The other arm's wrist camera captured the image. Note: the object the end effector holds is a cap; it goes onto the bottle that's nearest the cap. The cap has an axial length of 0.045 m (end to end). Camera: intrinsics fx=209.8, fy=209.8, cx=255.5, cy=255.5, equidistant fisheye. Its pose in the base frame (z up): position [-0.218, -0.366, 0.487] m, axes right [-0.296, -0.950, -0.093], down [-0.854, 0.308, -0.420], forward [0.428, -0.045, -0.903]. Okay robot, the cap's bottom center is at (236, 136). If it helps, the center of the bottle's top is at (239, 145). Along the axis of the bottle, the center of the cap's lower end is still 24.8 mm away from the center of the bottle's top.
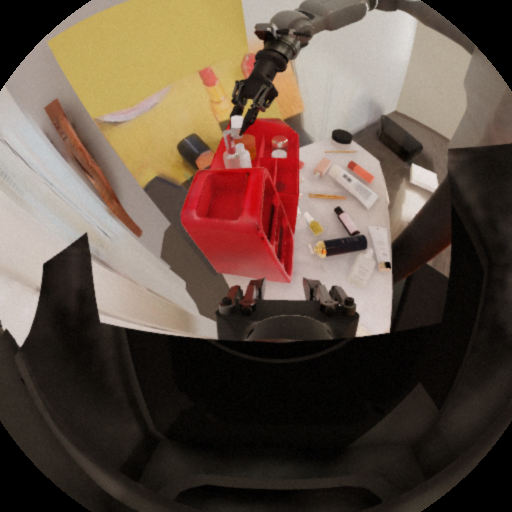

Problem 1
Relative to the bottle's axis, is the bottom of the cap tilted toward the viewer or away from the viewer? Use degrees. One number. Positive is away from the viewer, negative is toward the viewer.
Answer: -11
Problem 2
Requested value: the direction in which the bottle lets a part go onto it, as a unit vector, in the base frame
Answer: [0.00, 0.00, -1.00]
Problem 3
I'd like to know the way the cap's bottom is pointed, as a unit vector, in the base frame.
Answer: [-0.15, 0.22, -0.96]
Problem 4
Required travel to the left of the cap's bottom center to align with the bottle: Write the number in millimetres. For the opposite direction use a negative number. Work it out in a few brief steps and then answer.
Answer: Bottom at (236, 136), bottle at (239, 145)
Gap along the axis ≈ 24.8 mm
Pushed straight on, it lands at (238, 146)
Its miss has a component of 0.9 px to the left
Scale that way ≈ 0.47 px/mm
Offset = 0.9 / 0.47 = 1.9 mm
=> -1.9
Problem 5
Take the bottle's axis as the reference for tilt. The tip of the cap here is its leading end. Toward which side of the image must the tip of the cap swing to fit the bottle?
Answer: Right
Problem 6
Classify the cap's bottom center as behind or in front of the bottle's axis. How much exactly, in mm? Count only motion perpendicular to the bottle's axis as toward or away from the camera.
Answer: Hard to tell from this view: probably between 10.0 mm in front and 7.0 mm behind. A closer look or another angle would help.
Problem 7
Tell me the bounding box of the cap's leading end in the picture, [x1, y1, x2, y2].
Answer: [230, 135, 242, 139]
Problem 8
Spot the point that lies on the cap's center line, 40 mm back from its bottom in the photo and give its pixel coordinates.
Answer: (237, 119)
